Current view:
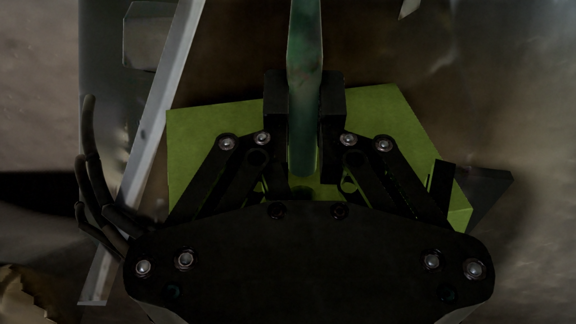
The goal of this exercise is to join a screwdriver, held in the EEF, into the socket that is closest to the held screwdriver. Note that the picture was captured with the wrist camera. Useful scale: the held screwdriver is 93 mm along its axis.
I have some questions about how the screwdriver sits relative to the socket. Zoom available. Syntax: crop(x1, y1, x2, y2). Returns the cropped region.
crop(220, 70, 380, 230)
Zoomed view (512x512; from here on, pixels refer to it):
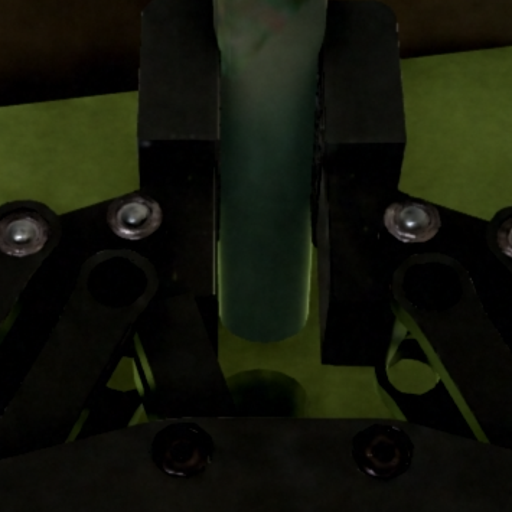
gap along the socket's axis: 13 mm
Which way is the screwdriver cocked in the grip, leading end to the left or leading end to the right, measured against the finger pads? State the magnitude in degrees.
right, 1°
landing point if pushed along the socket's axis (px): (261, 399)
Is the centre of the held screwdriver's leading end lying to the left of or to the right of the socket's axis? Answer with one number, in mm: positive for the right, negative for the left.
0
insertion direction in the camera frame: [0.00, 0.72, 0.69]
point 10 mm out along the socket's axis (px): (262, 344)
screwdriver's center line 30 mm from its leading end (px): (268, 92)
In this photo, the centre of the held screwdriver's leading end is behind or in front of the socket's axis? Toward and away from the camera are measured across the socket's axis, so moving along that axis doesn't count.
behind
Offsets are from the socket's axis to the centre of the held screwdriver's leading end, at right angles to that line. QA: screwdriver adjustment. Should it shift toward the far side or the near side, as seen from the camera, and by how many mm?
Near side, 1 mm
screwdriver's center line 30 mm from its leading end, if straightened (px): (269, 107)
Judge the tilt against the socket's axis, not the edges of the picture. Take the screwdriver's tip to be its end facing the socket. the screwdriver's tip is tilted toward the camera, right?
yes
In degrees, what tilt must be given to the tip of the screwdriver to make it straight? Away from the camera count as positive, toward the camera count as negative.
+5°
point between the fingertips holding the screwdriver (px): (265, 60)
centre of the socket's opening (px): (260, 403)
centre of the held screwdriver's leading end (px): (263, 321)
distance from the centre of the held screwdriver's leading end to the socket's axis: 1 mm
